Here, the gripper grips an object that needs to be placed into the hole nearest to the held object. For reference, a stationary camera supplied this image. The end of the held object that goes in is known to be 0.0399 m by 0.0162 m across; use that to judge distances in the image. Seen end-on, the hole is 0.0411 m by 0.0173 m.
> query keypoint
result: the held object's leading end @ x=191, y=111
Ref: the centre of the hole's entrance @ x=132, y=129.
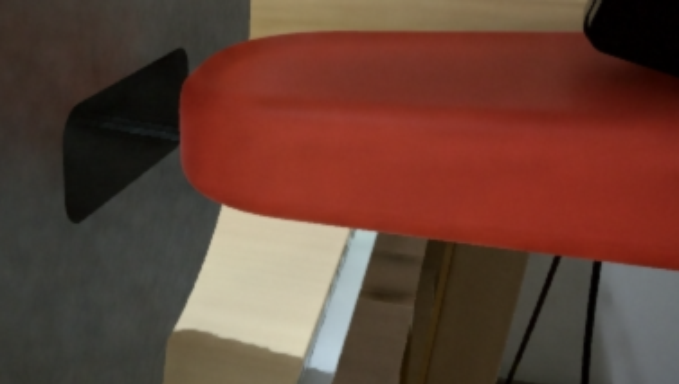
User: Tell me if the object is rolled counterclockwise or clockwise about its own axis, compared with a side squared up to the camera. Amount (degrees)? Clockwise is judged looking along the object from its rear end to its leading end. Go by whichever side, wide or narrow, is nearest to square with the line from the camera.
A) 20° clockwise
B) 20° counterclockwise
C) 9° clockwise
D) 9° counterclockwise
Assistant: B
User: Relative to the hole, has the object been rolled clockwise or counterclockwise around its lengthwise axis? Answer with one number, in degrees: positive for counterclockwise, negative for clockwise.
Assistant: +2
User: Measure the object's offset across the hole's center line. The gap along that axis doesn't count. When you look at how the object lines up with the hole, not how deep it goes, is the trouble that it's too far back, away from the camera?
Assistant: No
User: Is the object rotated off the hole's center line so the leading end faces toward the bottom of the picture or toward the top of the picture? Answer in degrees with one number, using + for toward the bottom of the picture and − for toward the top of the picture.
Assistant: +5
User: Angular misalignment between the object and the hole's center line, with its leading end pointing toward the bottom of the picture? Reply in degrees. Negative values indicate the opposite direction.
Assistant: +5
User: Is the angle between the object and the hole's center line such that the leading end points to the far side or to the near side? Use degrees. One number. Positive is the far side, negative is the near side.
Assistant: -5
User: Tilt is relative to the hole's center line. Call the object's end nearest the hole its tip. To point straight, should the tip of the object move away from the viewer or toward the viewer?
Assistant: away
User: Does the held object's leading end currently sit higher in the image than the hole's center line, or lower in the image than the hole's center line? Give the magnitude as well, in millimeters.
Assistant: Higher, 4 mm
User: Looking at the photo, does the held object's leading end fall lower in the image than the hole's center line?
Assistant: No
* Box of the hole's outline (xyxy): [62, 49, 188, 222]
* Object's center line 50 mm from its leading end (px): x=578, y=134
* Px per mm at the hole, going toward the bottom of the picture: 6.7
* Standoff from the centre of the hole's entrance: 10 mm
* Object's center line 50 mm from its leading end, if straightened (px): x=571, y=172
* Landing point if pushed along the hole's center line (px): x=126, y=101
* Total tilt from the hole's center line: 7°
